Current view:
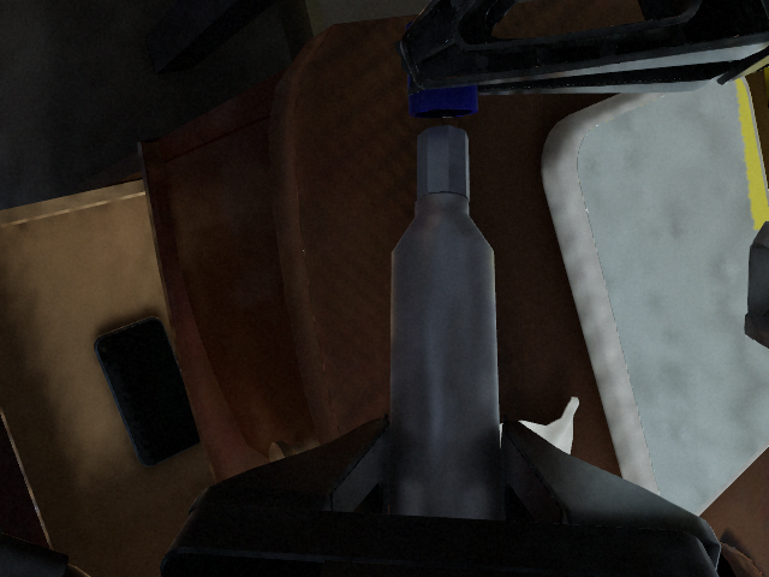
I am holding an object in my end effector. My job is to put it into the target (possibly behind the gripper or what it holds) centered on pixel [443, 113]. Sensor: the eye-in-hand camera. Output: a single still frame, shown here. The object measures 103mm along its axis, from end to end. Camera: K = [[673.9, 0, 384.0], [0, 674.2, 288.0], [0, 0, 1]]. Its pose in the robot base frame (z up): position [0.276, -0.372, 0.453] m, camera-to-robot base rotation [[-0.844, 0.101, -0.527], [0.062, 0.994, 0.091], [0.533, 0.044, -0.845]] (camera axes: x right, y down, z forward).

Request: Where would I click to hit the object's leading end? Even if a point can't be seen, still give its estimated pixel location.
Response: (442, 137)
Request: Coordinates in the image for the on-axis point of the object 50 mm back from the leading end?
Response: (444, 321)
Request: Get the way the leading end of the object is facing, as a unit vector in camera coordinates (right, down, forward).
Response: [0.01, -0.97, 0.26]
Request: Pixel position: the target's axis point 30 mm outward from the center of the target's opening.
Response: (446, 229)
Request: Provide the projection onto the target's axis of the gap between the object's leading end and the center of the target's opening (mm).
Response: 5.8 mm
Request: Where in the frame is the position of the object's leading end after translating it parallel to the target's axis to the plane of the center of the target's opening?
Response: (442, 115)
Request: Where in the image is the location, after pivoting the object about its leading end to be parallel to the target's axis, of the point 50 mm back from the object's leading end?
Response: (448, 322)
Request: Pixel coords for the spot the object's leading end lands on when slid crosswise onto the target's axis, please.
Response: (443, 136)
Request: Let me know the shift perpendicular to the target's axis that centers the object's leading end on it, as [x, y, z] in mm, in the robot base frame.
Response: [2.5, 0.1, 3.8]
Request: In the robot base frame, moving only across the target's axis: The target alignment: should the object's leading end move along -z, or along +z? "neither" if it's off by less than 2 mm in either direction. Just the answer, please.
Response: +z
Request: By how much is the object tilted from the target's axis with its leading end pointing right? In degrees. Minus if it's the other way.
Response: 1
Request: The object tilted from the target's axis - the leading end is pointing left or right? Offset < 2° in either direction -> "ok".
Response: ok
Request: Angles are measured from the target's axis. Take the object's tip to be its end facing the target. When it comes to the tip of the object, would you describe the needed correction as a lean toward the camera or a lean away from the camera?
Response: Toward
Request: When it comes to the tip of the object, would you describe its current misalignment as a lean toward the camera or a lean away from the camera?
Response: Away
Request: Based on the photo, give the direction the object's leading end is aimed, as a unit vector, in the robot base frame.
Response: [-0.25, -0.94, -0.26]
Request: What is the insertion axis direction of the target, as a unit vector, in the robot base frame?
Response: [0.00, -1.00, 0.04]
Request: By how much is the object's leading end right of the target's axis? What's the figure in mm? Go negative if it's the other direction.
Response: -0.3
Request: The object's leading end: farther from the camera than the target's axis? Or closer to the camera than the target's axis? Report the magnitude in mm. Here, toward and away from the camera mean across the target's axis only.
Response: Unclear from this view: somewhere between 2.0 mm closer and 9.0 mm farther. A closer look or another angle would help.
